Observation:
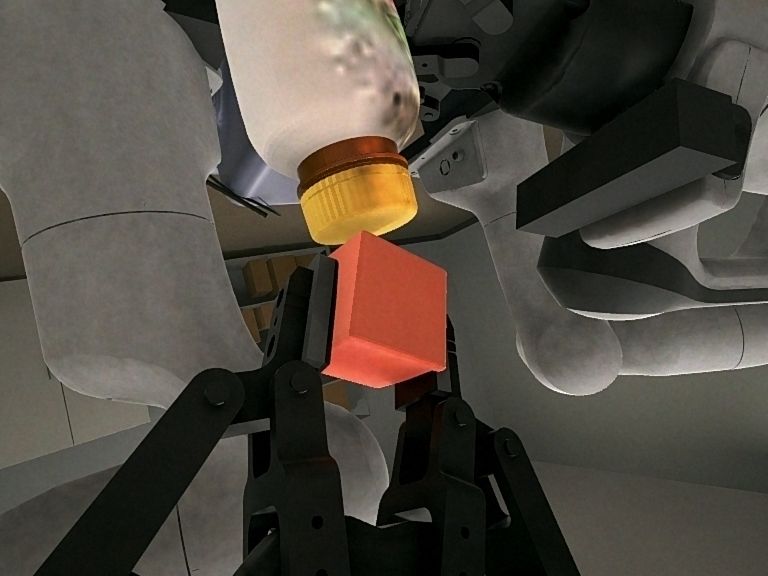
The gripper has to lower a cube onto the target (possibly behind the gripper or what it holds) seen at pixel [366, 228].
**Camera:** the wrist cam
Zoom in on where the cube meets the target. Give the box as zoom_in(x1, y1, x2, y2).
zoom_in(250, 180, 530, 460)
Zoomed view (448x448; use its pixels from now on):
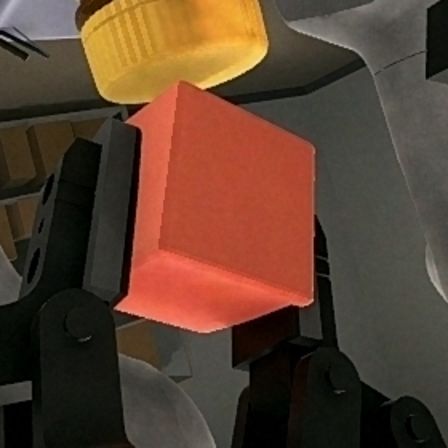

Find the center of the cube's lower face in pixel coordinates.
(201, 144)

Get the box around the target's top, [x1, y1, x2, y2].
[102, 46, 268, 105]

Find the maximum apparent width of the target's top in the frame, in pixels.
172

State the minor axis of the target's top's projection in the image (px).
40

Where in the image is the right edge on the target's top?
(268, 55)

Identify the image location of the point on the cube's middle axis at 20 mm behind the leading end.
(192, 229)

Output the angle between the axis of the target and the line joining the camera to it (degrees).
77

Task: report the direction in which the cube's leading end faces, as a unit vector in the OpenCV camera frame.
[0.08, -0.88, 0.47]

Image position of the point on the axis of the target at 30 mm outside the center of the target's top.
(222, 210)

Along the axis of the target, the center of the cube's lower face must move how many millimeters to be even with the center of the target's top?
15.1 mm

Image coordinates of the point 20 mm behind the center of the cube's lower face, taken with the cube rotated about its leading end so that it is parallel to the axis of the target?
(225, 233)

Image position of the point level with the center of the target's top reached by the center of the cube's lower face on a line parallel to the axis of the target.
(182, 78)

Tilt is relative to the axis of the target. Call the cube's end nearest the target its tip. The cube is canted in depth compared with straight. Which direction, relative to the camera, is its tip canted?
Away from the camera

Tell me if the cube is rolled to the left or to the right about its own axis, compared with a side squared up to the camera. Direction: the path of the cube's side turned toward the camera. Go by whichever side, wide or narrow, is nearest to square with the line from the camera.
right

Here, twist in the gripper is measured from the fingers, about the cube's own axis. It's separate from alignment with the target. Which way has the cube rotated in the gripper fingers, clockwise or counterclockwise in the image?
Clockwise

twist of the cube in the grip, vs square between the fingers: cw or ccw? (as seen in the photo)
cw

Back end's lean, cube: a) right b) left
b

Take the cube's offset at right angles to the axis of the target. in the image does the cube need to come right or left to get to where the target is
right

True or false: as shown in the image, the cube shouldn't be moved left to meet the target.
True
